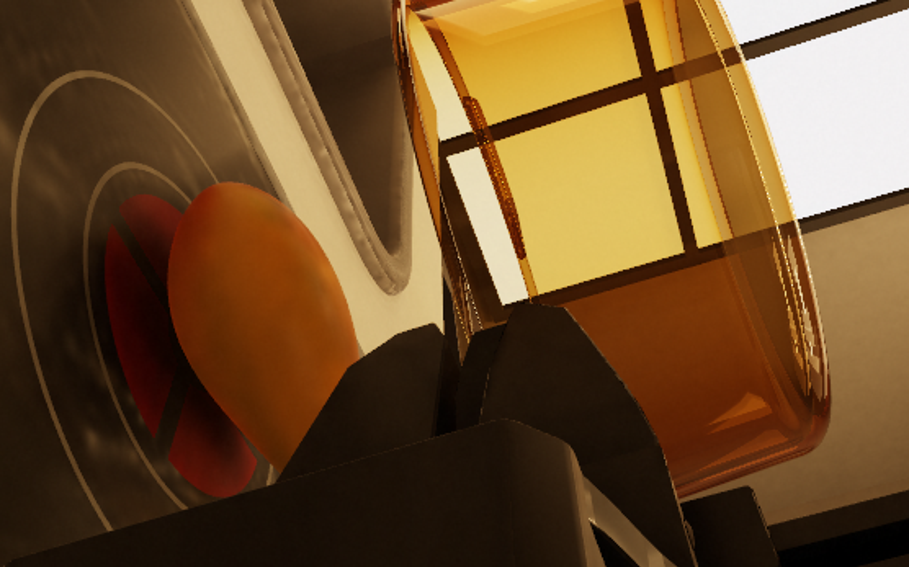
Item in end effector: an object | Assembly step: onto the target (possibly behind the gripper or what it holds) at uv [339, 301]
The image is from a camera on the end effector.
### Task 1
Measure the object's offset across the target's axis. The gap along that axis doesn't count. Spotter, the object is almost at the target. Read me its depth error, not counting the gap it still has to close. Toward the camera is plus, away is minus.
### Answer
+1.6 mm

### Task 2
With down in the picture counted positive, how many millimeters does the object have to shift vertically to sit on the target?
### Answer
-1.7 mm
